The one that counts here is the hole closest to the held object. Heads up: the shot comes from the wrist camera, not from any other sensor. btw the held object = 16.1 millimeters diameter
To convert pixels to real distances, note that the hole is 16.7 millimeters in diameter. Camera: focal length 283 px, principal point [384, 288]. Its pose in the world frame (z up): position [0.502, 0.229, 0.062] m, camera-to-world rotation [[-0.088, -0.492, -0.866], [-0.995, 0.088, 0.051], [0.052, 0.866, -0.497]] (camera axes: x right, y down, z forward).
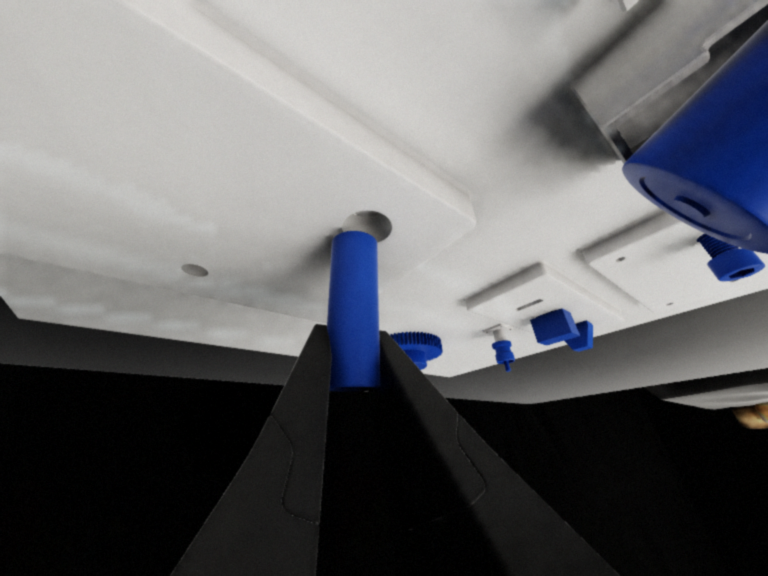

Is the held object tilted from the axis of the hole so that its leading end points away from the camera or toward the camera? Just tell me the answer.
Toward
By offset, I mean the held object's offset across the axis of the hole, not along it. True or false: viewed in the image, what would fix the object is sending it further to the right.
True
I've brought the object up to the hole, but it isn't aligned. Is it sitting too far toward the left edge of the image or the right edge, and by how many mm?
The left edge, 4 mm
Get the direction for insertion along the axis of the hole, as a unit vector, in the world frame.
[0.00, 0.00, -1.00]
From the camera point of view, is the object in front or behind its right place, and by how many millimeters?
Behind, 6 mm
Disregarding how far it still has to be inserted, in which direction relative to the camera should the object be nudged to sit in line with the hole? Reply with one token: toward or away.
toward
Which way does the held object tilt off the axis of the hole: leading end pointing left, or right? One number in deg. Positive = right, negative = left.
1
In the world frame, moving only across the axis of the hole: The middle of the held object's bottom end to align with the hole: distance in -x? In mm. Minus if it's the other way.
-5
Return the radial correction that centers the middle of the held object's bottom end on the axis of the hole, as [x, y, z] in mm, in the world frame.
[4.8, -5.1, 0.0]
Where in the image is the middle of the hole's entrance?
[367, 228]
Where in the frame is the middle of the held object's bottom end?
[354, 243]
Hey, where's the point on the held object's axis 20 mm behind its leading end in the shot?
[353, 295]
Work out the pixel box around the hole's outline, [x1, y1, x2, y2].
[342, 210, 391, 244]
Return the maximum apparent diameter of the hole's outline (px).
49
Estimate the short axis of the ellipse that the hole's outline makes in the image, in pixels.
33
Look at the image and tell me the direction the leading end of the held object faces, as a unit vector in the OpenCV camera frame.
[-0.03, -0.91, 0.42]
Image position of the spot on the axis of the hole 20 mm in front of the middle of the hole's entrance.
[368, 278]
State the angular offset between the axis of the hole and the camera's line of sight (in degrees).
48
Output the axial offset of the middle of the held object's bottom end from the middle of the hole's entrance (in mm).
2
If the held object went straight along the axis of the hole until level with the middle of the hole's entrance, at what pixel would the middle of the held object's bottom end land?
[354, 239]
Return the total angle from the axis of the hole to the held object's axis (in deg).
5
